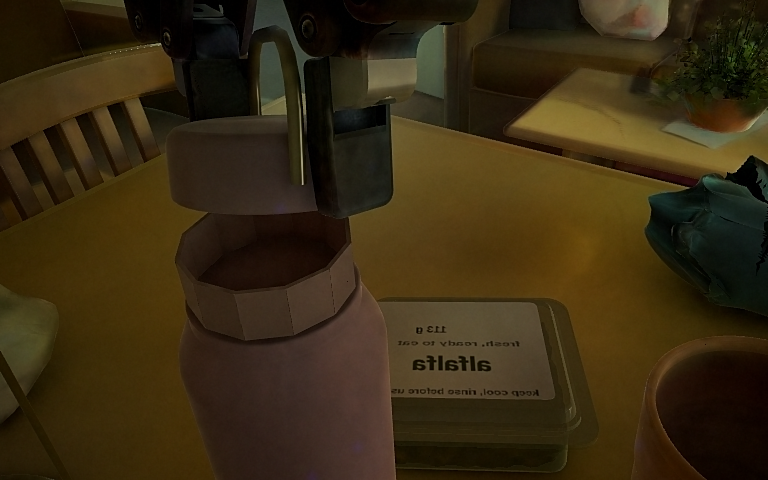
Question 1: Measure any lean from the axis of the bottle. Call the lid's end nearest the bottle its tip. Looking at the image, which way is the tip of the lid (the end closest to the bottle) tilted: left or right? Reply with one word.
left

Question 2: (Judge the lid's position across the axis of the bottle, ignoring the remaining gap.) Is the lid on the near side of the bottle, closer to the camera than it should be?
No

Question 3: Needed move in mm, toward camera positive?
3.0 mm

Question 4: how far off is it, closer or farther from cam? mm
farther, 3.0 mm

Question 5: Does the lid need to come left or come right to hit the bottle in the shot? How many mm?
Left, 6.0 mm

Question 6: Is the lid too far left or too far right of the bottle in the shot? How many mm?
Right, 6.0 mm

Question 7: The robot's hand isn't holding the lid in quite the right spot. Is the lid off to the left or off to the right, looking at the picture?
It's off to the right.

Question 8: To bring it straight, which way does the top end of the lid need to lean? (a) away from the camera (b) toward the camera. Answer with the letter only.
b

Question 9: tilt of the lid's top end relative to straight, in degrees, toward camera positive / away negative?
-17.2°
